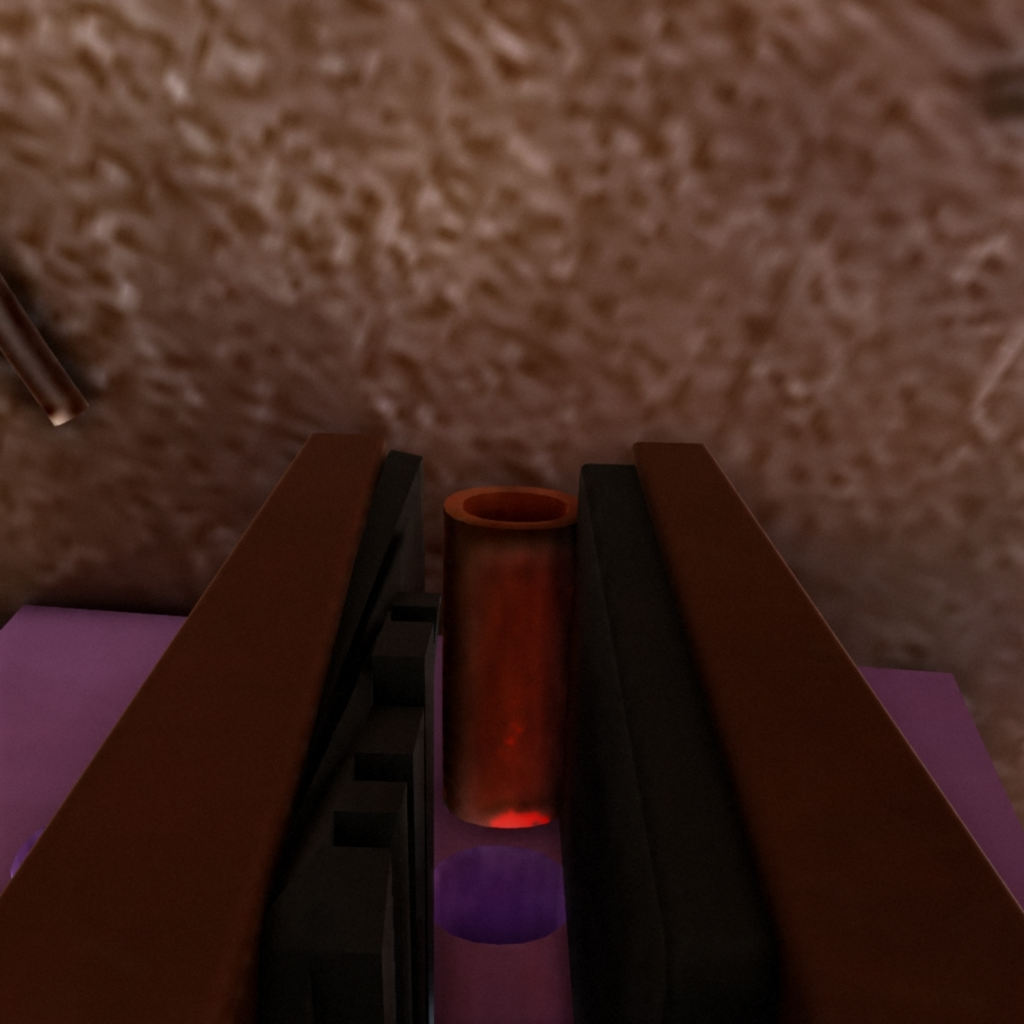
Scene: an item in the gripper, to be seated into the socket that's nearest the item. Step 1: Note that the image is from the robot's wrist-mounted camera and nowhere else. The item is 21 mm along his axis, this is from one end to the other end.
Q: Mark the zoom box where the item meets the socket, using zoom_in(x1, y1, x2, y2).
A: zoom_in(170, 414, 780, 1024)
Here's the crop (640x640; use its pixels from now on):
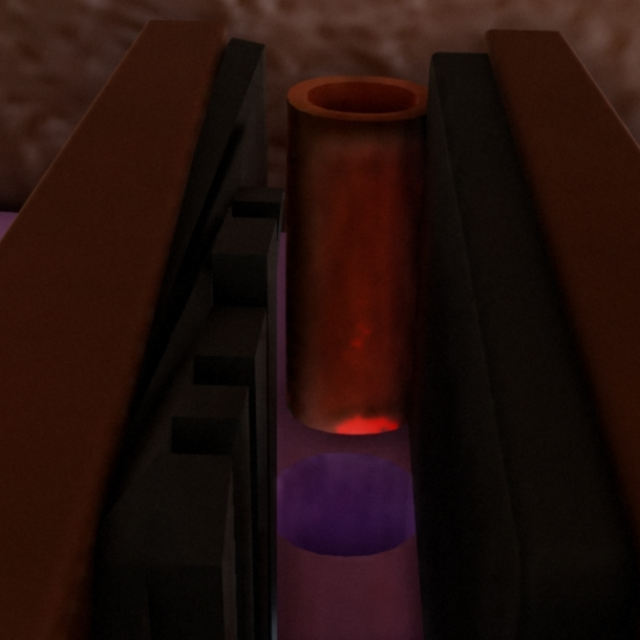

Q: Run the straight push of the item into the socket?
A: Not yet. Swing the item's rear end 7 degrees toward the viewer, pivoting on its leading end. Then slide it straight in.

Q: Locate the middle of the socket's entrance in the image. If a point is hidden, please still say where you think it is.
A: (345, 502)

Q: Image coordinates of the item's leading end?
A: (353, 399)

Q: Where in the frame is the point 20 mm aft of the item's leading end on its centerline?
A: (361, 107)

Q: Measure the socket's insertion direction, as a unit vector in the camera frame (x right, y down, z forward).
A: [-0.03, 0.88, 0.47]

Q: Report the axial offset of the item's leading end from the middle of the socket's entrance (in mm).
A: 9.3 mm

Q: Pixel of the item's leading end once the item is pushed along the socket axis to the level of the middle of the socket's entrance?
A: (349, 502)

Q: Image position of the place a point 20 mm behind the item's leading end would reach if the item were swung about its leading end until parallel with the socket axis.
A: (361, 125)
